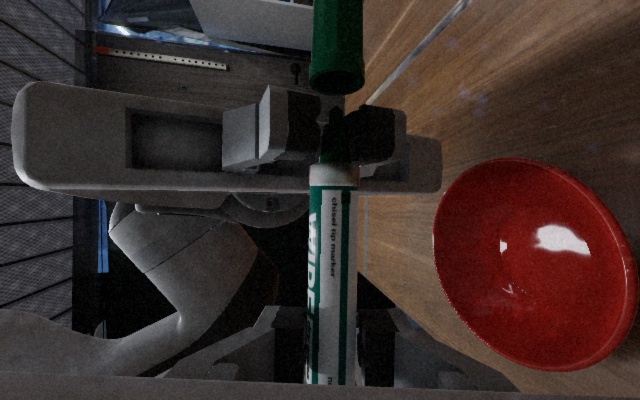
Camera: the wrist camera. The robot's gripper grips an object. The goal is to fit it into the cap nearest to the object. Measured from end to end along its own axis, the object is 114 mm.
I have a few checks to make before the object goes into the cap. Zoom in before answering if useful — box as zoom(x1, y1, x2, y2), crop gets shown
zoom(240, 50, 410, 220)
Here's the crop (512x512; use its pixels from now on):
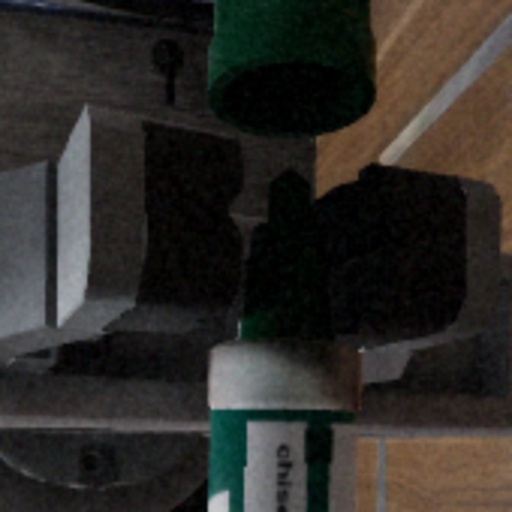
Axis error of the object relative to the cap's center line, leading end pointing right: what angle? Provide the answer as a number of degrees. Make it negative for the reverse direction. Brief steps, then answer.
Leading end at [289, 166]
30 mm back along its center line: [283, 438]
If it were straight, that would be at [286, 438]
The difference has a component of 2.5 px left
At about 9.09 px/mm, that's 2.5 / 9.09 = 0.3 mm
Its back end leans asin(0.3 / 30) = 1° that way, so its leading end points right
So: 1
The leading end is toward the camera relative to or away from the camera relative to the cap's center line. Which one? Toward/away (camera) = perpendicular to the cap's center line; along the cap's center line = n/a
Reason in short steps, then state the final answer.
Leading end at [289, 166], cap at [291, 100]
Gap along the axis ≈ 5.7 mm
Pushed straight in, it lands at [290, 115]
Its miss has a component of 14.9 px away from the camera
Scale that way ≈ 4.54 px/mm
Offset = 14.9 / 4.54 = 3.3 mm
So: Away
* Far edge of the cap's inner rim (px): [290, 133]
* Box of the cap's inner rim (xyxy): [221, 61, 362, 133]
